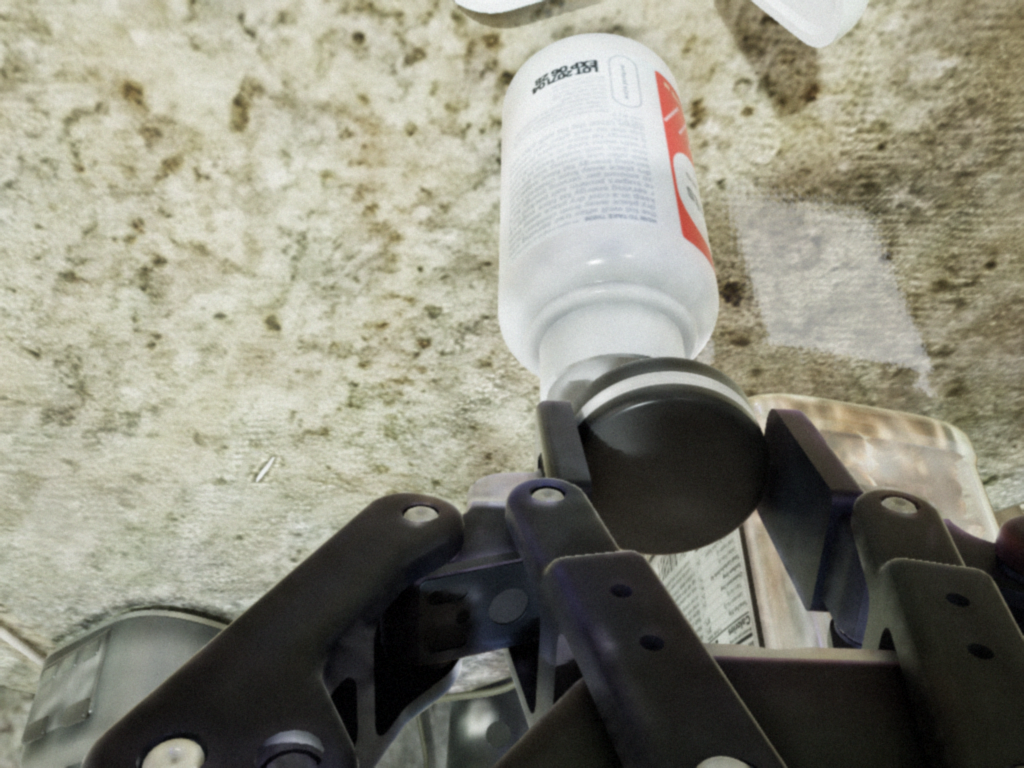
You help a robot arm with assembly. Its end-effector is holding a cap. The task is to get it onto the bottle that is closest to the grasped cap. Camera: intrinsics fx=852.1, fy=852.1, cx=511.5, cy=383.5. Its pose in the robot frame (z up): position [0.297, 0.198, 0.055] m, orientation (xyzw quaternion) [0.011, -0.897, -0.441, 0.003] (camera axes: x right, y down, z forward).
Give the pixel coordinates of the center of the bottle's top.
[614, 400]

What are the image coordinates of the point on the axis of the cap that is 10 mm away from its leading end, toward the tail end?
[663, 468]

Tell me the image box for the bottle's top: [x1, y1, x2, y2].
[540, 353, 690, 442]

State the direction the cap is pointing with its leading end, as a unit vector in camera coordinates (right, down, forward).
[0.01, -0.54, 0.84]

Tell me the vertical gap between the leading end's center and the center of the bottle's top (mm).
9

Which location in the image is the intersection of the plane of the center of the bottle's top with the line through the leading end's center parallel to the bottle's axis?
[652, 402]

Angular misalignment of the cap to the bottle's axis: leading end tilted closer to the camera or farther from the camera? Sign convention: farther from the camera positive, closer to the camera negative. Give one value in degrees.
20

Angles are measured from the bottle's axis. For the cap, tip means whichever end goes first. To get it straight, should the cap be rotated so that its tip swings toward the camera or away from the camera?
Toward the camera

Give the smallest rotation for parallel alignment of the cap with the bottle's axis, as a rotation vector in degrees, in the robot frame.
[-20, -1, 0]

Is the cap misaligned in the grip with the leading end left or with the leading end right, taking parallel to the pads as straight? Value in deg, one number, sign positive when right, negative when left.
0

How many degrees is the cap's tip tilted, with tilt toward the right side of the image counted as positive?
-3°

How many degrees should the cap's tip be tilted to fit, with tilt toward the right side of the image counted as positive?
3°

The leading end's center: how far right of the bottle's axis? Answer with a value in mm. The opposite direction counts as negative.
8

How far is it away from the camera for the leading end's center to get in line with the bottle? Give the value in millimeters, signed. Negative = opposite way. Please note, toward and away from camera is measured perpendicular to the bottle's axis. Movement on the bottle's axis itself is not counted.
-2

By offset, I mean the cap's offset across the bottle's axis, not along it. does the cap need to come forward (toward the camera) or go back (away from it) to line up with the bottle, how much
forward, 2 mm

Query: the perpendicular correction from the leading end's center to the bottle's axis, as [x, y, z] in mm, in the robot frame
[8.2, -0.3, 0.0]

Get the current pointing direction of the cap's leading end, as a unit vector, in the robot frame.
[-0.02, 0.34, -0.94]

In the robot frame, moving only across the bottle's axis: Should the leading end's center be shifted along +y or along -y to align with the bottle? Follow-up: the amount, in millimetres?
0 mm
